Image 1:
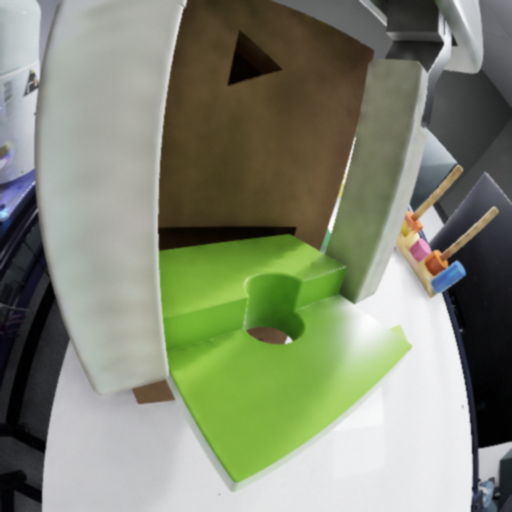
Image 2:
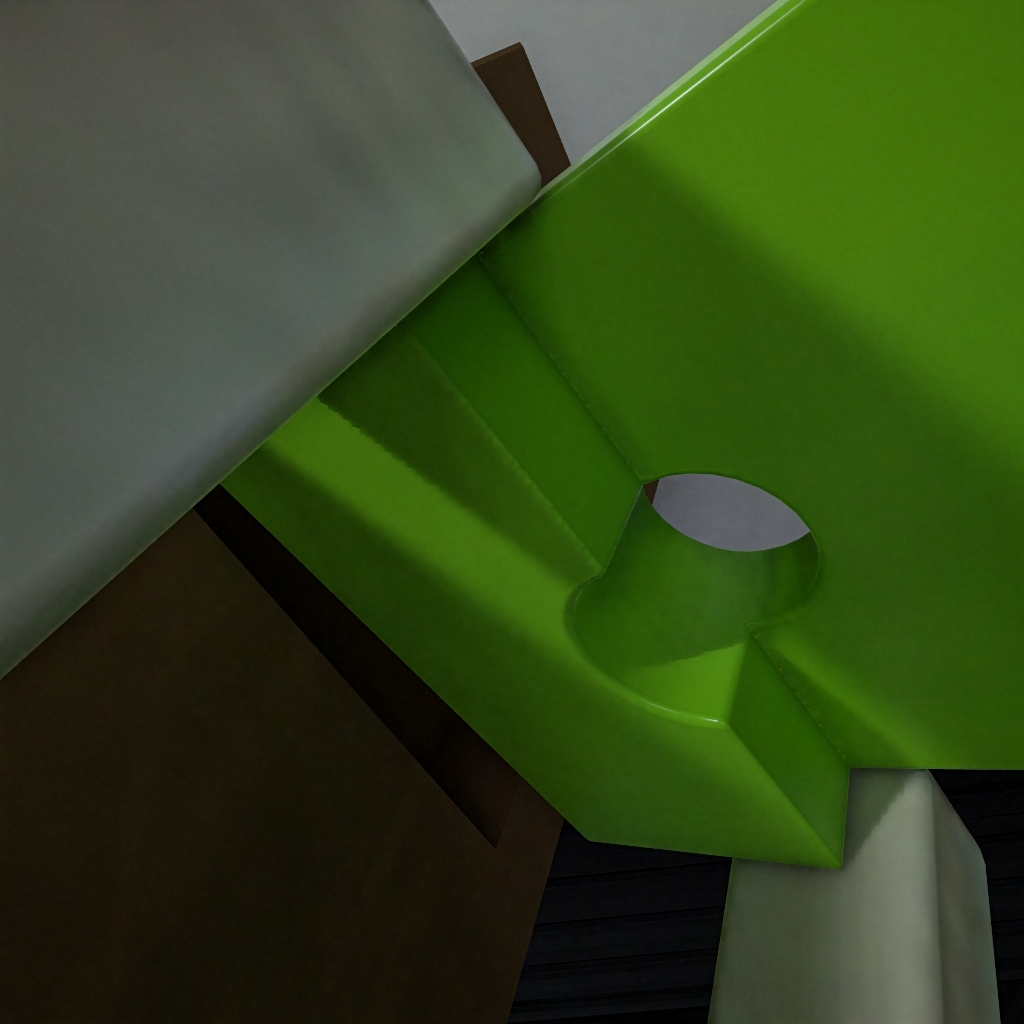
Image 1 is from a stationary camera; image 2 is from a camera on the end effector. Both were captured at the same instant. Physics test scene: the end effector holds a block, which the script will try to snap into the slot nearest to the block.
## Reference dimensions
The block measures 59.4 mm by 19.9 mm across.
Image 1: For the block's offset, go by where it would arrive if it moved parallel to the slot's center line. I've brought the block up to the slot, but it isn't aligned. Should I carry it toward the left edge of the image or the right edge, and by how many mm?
The right edge, 1.9 mm
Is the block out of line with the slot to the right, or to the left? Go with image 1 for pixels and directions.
left
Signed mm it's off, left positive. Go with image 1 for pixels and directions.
1.9 mm
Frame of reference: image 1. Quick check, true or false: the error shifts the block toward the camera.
False
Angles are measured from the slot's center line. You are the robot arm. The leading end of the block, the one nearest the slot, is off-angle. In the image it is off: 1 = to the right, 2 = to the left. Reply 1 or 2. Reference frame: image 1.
2
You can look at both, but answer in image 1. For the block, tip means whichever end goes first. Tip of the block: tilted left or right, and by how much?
Left by 13°
